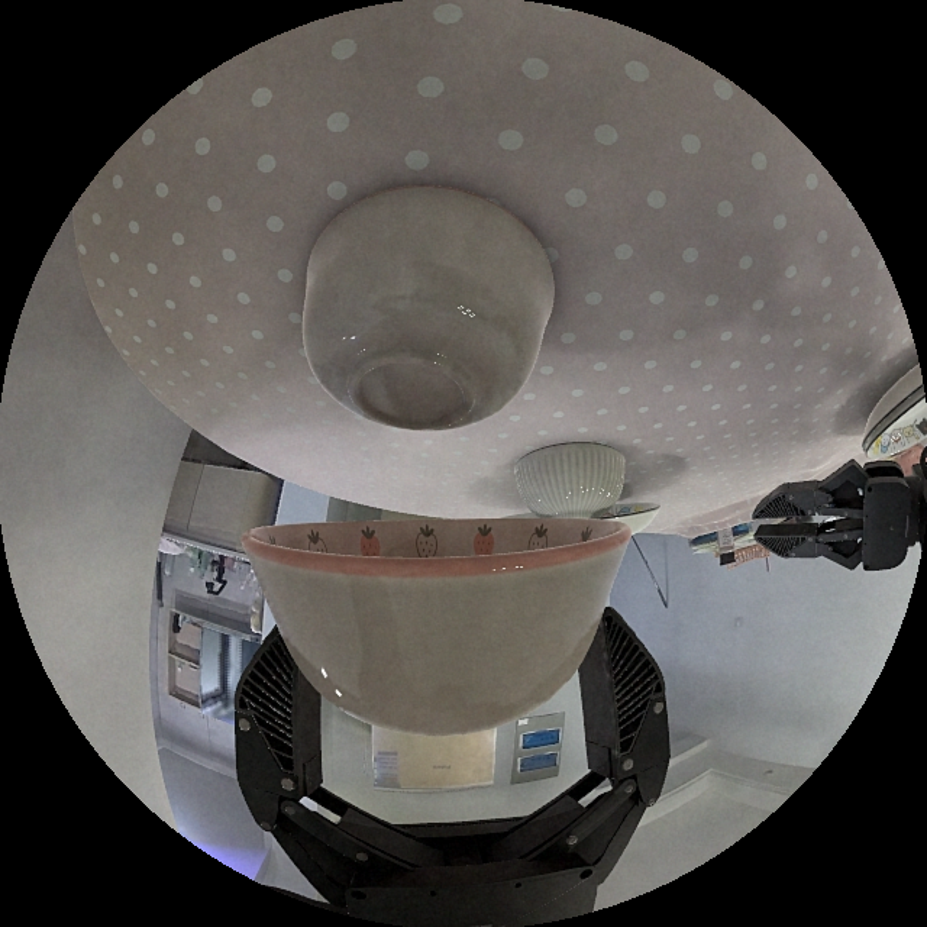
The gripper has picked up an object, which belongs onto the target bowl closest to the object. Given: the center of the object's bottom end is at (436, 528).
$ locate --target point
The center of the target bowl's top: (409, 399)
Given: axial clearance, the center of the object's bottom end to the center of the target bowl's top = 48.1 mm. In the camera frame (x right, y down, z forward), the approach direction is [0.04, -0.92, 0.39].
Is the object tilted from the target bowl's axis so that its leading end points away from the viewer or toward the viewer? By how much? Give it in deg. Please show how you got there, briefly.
If it were straight, the object would be seen about 79° from end-on
It's seen about 94° from end-on
Its rear end leans 94 - 79 = 15° away from the viewer, so its leading end points toward the viewer
=> 15° toward
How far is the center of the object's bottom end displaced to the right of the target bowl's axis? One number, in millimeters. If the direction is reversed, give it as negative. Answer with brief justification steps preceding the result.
Leading end at (436, 528), target bowl at (409, 399)
Gap along the axis ≈ 48.1 mm
Pushed straight on, it lands at (445, 407)
Its miss has a component of 36.7 px to the right
Scale that way ≈ 2.53 px/mm
Offset = 36.7 / 2.53 = 14.5 mm
=> +14.5
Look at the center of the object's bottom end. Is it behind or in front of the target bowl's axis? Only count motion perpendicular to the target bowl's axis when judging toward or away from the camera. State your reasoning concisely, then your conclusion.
Leading end at (436, 528), target bowl at (409, 399)
Gap along the axis ≈ 48.1 mm
Pushed straight on, it lands at (445, 407)
Its miss has a component of 4.1 px away from the viewer
Scale that way ≈ 1.38 px/mm
Offset = 4.1 / 1.38 = 3.0 mm
=> Behind
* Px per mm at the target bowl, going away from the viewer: 1.4
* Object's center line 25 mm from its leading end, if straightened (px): (431, 601)
